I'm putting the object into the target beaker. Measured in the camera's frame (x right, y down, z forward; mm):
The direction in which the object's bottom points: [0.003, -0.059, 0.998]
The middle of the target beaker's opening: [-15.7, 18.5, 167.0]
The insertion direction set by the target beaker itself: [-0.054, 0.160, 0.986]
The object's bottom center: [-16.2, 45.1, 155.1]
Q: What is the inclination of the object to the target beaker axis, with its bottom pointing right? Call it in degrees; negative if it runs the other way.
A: 3

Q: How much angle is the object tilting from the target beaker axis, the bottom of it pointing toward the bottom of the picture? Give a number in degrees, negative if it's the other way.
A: -13

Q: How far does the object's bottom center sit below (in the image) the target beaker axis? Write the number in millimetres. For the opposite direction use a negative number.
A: 28
